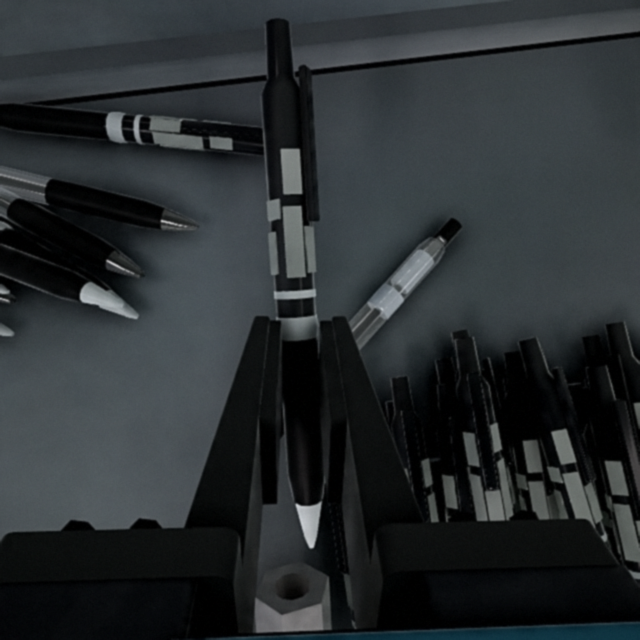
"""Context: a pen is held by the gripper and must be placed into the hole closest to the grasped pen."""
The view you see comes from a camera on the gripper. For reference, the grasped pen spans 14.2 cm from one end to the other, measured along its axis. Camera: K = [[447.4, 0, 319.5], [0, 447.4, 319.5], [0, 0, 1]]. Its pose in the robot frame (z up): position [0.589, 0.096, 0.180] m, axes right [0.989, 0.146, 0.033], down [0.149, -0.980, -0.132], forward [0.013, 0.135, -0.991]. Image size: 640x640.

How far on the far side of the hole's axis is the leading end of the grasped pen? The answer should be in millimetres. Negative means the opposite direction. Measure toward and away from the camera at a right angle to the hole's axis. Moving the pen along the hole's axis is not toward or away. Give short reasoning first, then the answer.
Leading end at (311, 546), hole at (292, 586)
Gap along the axis ≈ 17.2 mm
Pushed straight in, it lands at (314, 600)
Its miss has a component of 17.1 px closer to the camera
Scale that way ≈ 2.36 px/mm
Offset = 17.1 / 2.36 = 7.2 mm
Answer: -7.2
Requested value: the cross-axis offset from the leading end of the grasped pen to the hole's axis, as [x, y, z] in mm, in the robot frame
[-6.9, 0.3, -6.8]
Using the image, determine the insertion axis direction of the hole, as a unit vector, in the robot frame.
[0.20, -0.95, -0.24]
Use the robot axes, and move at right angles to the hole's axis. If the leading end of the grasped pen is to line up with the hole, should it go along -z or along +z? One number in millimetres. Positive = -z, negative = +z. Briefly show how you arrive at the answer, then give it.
Move right ≈ -6.4 mm, along [0.98, 0.21, -0.03]
Move farther from the camera ≈ 7.2 mm, along [-0.08, 0.23, -0.97]
z: -6.4 × -0.03 + 7.2 × -0.97 = -6.8 mm
Answer: 6.8
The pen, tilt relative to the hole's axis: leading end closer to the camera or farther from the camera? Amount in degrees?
0 deg
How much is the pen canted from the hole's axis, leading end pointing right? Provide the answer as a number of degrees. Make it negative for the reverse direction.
1
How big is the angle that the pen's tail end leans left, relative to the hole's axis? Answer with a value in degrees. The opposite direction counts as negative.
1
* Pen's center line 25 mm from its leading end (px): (306, 465)
